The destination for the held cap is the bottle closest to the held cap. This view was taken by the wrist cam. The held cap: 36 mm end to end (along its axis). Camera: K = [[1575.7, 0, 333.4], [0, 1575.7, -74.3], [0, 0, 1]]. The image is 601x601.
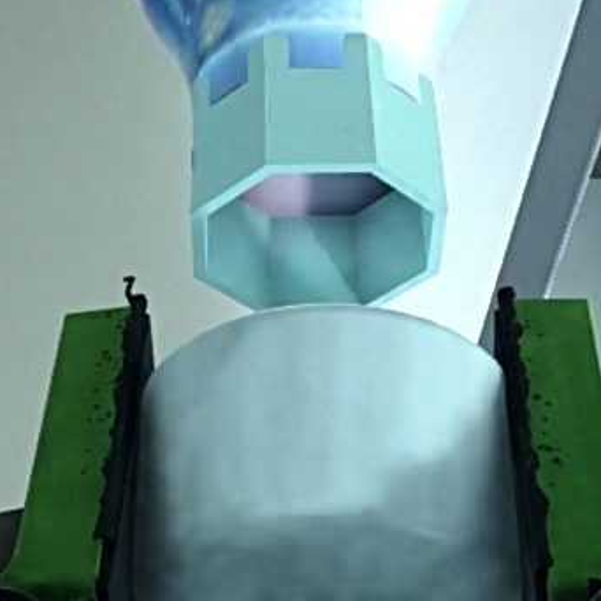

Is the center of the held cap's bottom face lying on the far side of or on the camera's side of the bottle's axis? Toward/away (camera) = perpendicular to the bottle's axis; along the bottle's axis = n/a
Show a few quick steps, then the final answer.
Leading end at (328,402), bottle at (318,244)
Gap along the axis ≈ 24.5 mm
Pushed straight on, it lands at (318,193)
Its miss has a component of 50.9 px towards the camera
Scale that way ≈ 5.82 px/mm
Offset = 50.9 / 5.82 = 8.7 mm
=> Camera's side
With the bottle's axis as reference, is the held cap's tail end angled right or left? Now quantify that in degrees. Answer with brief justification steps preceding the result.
Leading end at (328,402)
10 mm back along its center line: (328,504)
If it were straight, that would be at (332,503)
The difference has a component of 4.2 px left
At about 11.33 px/mm, that's 4.2 / 11.33 = 0.4 mm
Its tail end leans asin(0.4 / 10) = 2° that way, so its leading end points right
=> Left, 2°
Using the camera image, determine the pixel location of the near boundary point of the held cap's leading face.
(323,295)
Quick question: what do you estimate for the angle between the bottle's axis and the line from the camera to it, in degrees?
53°
